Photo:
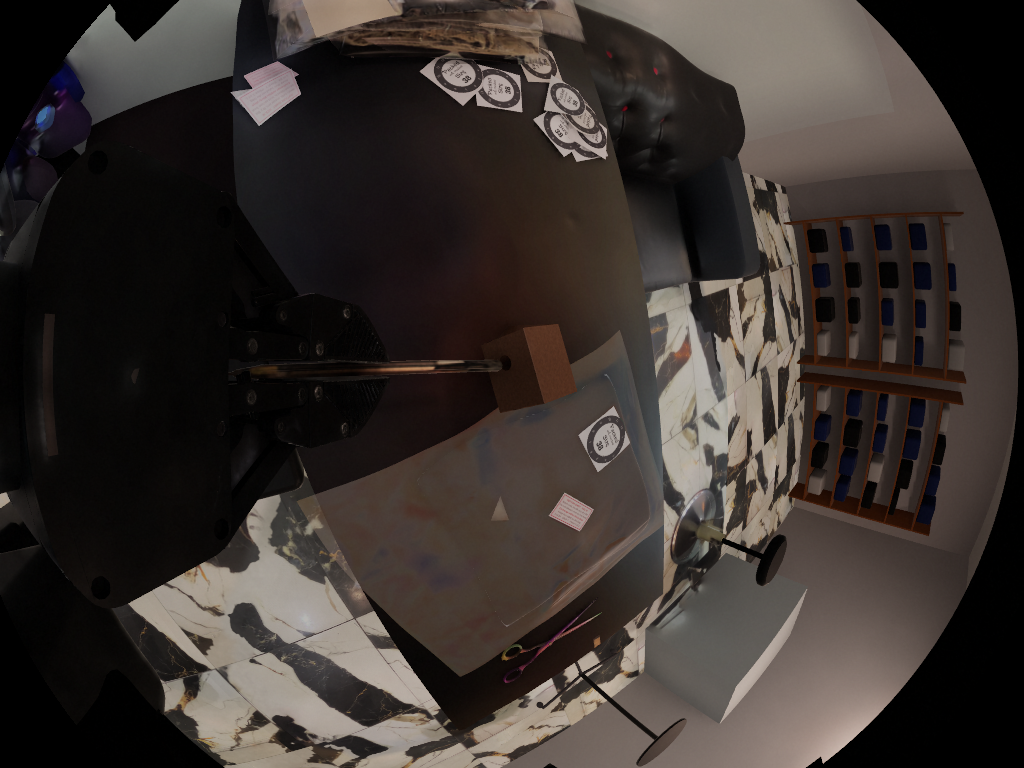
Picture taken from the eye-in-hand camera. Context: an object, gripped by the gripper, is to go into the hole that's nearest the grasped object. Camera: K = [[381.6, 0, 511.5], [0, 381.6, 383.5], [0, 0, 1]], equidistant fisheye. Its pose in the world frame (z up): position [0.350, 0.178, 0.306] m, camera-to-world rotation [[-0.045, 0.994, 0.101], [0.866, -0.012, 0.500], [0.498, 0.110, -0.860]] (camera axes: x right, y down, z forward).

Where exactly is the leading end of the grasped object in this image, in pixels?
[500, 365]
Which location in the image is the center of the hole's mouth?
[505, 362]
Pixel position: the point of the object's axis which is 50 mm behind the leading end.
[435, 366]
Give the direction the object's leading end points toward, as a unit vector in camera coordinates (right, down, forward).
[0.76, -0.05, 0.65]
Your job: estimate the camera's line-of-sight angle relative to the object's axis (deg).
51°
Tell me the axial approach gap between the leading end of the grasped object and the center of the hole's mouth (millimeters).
8.4 mm
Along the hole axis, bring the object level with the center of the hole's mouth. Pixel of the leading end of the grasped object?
[508, 363]
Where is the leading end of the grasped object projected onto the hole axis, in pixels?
[497, 364]
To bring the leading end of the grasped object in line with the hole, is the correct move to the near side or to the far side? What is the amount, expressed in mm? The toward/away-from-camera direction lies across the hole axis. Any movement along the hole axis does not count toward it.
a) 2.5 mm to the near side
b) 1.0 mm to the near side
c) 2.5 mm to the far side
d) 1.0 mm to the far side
c
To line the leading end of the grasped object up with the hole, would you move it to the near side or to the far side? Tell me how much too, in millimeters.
far side, 2.5 mm
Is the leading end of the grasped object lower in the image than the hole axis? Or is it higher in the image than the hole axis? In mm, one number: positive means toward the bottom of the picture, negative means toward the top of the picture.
0.9
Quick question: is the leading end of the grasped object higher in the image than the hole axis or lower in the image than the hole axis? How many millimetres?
lower, 0.9 mm
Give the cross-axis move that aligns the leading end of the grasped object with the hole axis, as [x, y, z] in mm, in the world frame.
[-0.3, -0.9, -2.4]
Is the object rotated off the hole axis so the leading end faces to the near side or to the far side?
near side
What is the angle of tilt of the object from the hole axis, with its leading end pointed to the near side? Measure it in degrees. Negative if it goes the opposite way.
7
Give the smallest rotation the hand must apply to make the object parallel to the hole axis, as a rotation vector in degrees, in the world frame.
[-9, 1, 7]
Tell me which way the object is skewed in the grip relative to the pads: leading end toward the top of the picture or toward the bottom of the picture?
up
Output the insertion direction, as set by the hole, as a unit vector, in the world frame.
[-0.14, 0.93, -0.33]
